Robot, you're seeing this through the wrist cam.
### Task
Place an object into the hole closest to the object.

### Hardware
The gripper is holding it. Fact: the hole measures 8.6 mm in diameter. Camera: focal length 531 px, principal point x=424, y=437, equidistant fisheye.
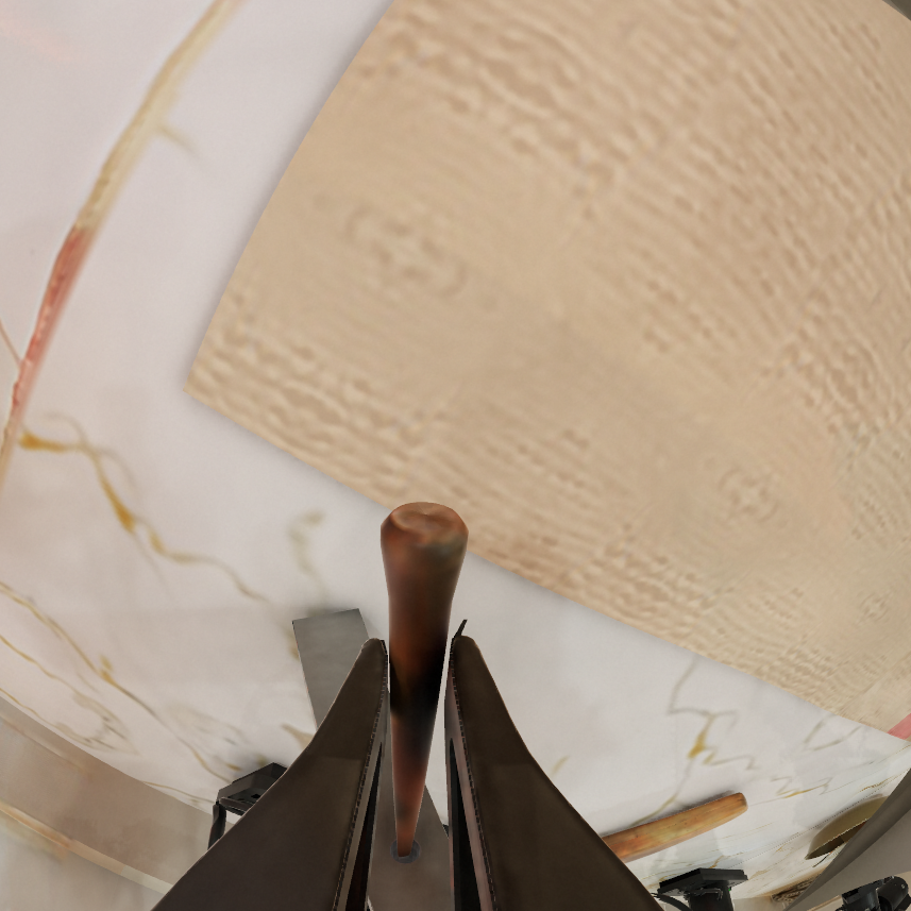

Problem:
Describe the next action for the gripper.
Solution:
Tilt the object's tail end 12° toward the camera, pivoting on its leading end. Shift the object 2.2 mm away from the camera. Then guide it straight in.
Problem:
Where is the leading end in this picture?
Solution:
x=404, y=855
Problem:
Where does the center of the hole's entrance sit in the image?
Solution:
x=405, y=850
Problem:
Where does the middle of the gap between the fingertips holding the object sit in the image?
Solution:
x=418, y=656
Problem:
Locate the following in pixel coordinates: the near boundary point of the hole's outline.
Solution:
x=404, y=863
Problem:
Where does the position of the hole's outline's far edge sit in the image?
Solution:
x=405, y=837
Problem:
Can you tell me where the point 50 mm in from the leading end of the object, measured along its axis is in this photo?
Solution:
x=411, y=757
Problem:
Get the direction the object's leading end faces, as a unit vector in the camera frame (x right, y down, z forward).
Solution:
[-0.06, 0.95, 0.30]
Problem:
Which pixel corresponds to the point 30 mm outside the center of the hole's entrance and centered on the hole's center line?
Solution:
x=407, y=818
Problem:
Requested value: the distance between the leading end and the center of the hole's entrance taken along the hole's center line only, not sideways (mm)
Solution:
1.5 mm
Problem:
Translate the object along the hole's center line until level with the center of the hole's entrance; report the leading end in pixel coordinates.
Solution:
x=404, y=857
